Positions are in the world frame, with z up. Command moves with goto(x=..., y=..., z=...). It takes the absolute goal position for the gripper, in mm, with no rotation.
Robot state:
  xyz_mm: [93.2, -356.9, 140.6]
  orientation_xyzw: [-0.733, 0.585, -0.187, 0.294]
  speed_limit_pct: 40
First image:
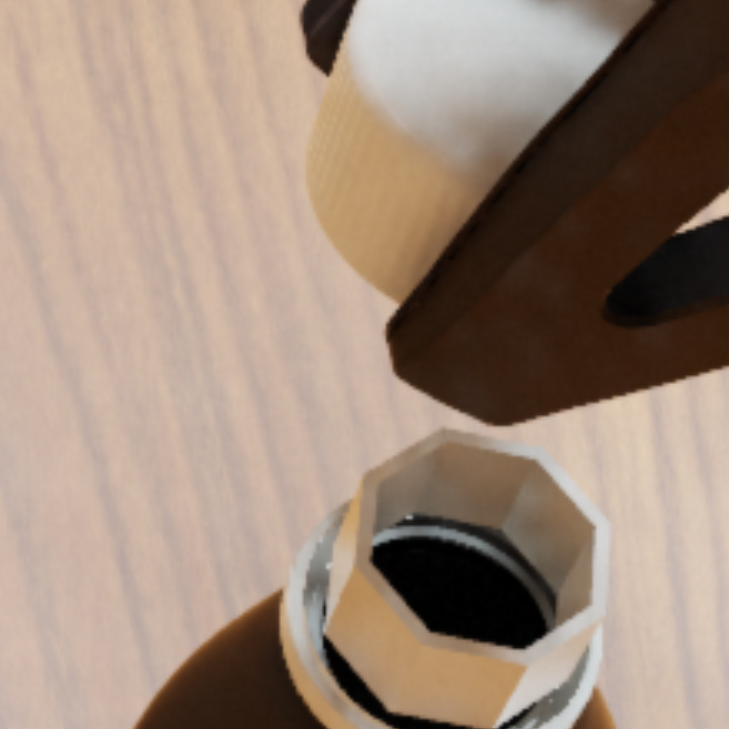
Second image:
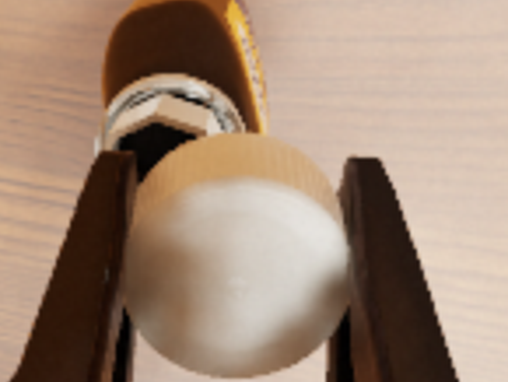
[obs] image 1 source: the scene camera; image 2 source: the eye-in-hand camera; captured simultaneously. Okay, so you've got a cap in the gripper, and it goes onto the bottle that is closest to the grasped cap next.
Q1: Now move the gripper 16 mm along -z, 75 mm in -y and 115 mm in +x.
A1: goto(x=208.2, y=-431.9, z=124.6)
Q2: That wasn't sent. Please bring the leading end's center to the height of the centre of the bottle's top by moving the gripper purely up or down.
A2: goto(x=93.2, y=-356.9, z=108.8)
